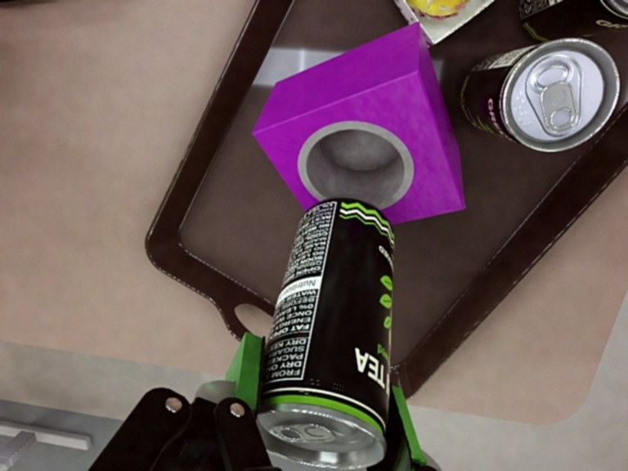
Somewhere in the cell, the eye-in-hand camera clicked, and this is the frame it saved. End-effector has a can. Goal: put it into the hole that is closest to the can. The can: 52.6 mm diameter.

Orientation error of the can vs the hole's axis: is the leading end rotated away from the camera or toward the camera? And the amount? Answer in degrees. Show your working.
If it were straight, the can would be seen about 47° from end-on
It's seen about 42° from end-on
Its back end leans 47 - 42 = 5° toward the camera, so its leading end points away from the camera
So: away, 5°
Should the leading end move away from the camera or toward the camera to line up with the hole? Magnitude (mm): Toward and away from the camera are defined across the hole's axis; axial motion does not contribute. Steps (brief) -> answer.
Leading end at (347, 223), hole at (354, 171)
Gap along the axis ≈ 20.6 mm
Pushed straight in, it lands at (351, 199)
Its miss has a component of 27.4 px away from the camera
Scale that way ≈ 1.3 px/mm
Offset = 27.4 / 1.3 = 21.1 mm
So: toward, 21.1 mm
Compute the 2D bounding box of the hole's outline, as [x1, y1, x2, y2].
[306, 129, 404, 207]
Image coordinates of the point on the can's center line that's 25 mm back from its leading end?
(342, 255)
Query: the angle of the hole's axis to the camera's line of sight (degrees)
39°
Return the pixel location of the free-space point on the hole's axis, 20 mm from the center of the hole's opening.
(350, 195)
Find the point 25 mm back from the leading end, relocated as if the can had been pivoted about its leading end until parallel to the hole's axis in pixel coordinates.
(341, 257)
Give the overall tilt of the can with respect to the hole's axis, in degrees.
4°
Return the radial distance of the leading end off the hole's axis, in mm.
21.1 mm
